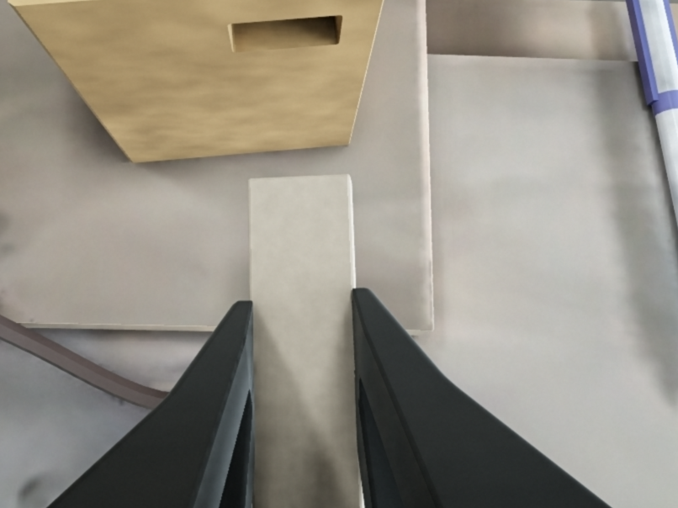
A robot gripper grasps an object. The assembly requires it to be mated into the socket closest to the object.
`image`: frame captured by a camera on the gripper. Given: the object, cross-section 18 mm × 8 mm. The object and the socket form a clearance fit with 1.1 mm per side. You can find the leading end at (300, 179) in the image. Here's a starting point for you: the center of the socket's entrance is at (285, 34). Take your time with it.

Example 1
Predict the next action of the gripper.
Tilt the object's rear end 4 degrees right and 7 degrees towards the camera, pivoting on its leading end. Twist it 8 degrees clockwise, as seen from its rear end. Shift the object 6.8 mm towards the camera. Then guide it straight in.
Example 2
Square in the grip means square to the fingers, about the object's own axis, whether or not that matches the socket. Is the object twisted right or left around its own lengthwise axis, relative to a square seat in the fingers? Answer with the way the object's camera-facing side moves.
left
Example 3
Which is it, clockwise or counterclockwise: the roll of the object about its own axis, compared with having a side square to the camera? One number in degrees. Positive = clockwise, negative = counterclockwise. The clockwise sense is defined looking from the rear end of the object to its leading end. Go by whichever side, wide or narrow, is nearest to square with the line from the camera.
-7
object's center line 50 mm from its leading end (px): (308, 472)
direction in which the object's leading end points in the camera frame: [-0.03, -0.99, 0.16]
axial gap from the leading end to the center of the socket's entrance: 25.5 mm
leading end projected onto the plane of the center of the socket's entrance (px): (288, 52)
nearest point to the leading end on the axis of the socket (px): (298, 167)
